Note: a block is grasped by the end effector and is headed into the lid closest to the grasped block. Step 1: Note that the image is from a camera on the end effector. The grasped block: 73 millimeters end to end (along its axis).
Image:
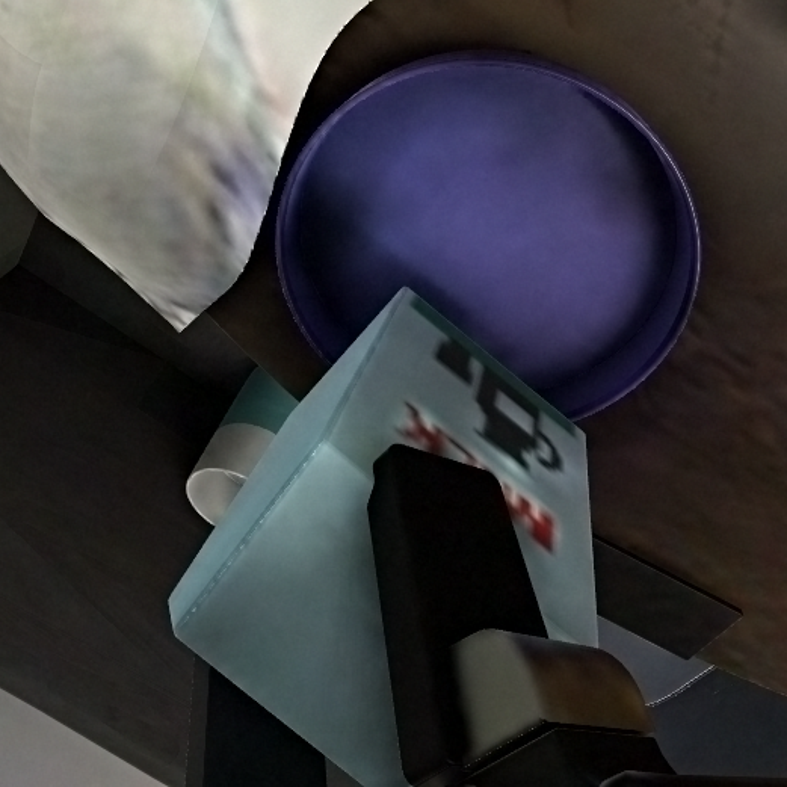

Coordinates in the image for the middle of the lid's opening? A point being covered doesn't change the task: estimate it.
[475, 269]

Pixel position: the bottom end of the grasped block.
[428, 423]

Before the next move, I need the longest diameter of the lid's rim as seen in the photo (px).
414 px

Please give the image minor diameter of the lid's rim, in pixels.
363 px

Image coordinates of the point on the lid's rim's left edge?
[280, 239]

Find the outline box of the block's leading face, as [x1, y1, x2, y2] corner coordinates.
[288, 282, 589, 547]

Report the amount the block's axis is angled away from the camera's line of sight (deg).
38.0 degrees

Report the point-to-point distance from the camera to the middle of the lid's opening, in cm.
15.3 cm

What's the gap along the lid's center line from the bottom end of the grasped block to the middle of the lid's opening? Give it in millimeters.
13.1 mm

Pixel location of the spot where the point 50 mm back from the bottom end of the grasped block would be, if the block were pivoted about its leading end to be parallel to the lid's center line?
[393, 634]

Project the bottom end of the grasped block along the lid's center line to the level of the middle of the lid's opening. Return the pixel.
[434, 387]

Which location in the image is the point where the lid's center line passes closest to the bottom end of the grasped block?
[472, 299]

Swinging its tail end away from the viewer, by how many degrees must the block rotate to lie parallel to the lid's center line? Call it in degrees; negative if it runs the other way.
3.8

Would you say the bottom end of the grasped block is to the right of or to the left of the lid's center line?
Left

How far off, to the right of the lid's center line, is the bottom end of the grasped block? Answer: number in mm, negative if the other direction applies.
-5.5

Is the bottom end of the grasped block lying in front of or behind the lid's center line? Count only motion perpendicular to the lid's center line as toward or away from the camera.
Behind

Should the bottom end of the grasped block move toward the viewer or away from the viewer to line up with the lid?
Toward

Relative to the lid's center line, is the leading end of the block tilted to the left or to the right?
Right

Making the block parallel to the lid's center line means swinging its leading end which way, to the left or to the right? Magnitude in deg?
Left, 5.7 degrees

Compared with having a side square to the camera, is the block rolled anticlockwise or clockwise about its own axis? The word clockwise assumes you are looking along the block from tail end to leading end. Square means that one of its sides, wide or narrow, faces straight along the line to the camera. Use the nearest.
Clockwise
